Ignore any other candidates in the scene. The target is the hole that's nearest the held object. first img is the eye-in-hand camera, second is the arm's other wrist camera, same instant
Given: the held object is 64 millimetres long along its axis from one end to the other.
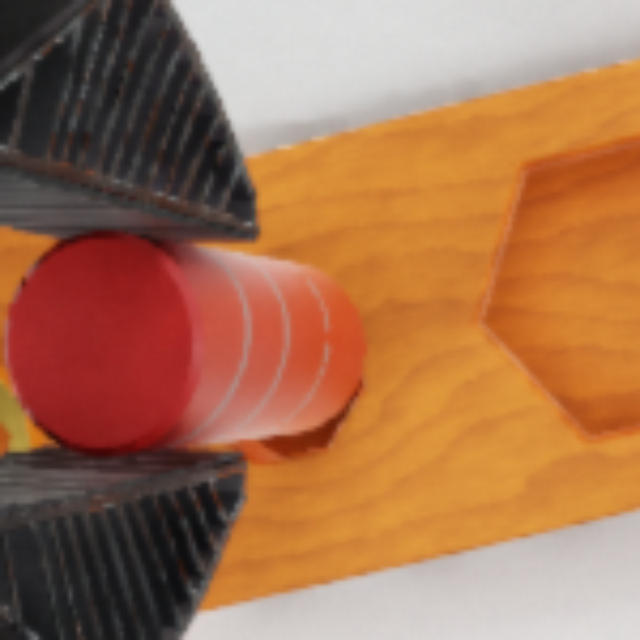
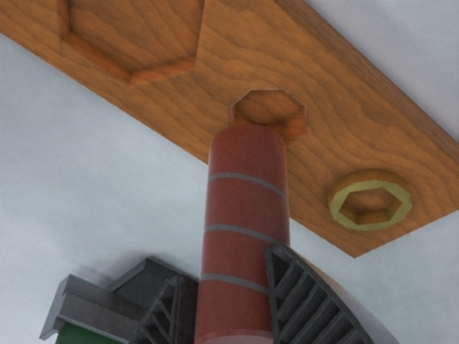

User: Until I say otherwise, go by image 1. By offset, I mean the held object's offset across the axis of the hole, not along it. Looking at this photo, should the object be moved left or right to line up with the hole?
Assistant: It should be moved left.
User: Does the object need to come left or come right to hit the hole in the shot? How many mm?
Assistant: Left, 5.7 mm
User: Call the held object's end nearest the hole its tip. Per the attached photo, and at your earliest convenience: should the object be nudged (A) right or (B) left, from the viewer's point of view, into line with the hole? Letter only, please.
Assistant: B
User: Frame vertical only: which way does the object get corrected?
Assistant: Toward the bottom
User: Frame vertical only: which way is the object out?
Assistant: Toward the top
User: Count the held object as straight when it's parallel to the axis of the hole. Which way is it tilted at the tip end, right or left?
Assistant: right
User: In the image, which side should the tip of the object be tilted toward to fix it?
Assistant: Left
